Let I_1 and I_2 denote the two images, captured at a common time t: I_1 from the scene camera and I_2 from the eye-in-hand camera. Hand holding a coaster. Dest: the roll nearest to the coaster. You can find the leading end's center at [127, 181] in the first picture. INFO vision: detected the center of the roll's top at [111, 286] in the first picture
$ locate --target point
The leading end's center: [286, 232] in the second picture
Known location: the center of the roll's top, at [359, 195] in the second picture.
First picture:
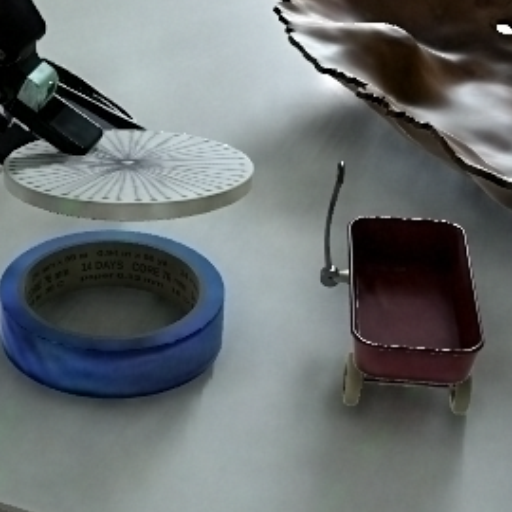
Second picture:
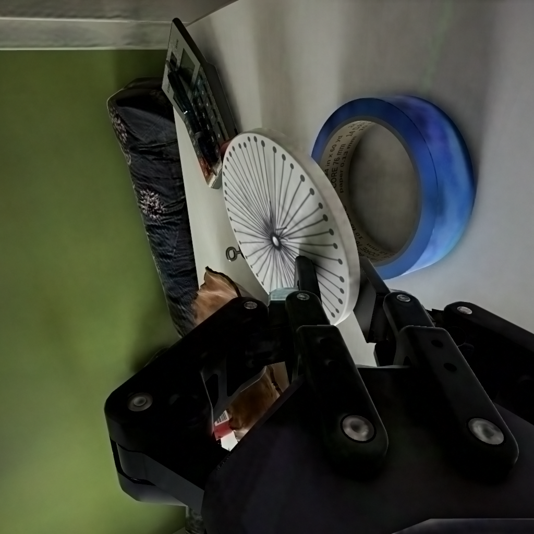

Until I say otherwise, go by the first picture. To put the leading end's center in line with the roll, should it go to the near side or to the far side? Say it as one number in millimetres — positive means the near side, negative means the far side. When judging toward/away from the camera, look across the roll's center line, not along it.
10.0
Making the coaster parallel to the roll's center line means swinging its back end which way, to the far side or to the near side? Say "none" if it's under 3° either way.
Near side
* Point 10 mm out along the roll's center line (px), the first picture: [111, 266]
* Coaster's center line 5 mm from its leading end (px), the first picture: [127, 169]
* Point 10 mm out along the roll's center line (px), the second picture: [345, 198]
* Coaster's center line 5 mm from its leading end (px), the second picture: [278, 236]
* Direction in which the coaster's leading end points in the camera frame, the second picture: [0.82, -0.42, 0.39]
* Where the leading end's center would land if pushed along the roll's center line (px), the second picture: [355, 215]
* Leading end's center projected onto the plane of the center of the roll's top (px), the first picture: [126, 273]
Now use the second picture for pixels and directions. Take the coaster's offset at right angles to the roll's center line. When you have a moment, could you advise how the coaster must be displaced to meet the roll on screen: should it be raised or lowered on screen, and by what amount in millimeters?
Raised, 10.1 mm
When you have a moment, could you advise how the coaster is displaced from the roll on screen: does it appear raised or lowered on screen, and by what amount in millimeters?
Lowered, 10.1 mm
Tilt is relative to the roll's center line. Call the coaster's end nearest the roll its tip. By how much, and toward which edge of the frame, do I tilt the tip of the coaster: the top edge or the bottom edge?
10.5° toward the bottom edge
